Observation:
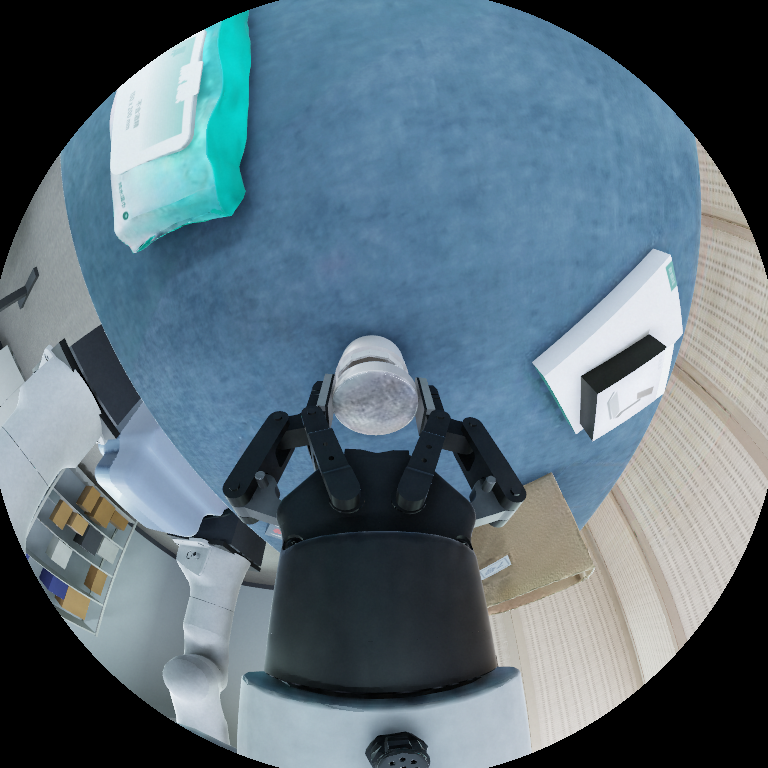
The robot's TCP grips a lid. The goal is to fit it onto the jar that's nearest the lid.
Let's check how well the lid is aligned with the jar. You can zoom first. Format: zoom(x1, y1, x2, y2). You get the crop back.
zoom(310, 300, 470, 460)
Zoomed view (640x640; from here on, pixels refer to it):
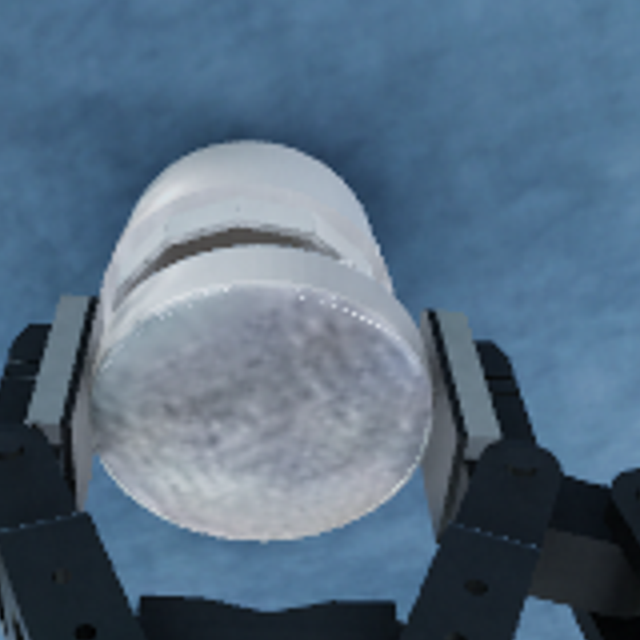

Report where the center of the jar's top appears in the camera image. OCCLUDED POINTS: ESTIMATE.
(245, 343)

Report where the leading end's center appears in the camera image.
(261, 381)

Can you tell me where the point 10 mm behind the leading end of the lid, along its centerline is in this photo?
(261, 422)

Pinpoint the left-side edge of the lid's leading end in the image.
(94, 379)

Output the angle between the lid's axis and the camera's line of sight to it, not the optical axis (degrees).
41

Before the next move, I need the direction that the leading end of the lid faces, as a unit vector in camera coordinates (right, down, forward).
[-0.02, -0.62, 0.78]

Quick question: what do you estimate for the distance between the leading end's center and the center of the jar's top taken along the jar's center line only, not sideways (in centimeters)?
1.19

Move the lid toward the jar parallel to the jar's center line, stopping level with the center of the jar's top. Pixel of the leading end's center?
(261, 341)

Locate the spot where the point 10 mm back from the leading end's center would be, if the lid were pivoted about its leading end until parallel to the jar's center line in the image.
(260, 418)

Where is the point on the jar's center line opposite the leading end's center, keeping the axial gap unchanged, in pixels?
(245, 383)

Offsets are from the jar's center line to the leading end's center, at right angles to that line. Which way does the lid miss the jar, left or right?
right

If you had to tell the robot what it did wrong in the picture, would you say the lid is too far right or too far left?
I'd say it's too far right.

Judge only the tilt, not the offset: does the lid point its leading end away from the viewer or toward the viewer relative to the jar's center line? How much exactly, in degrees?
4° toward

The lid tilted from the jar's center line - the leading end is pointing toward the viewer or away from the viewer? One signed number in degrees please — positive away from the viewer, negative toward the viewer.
-4
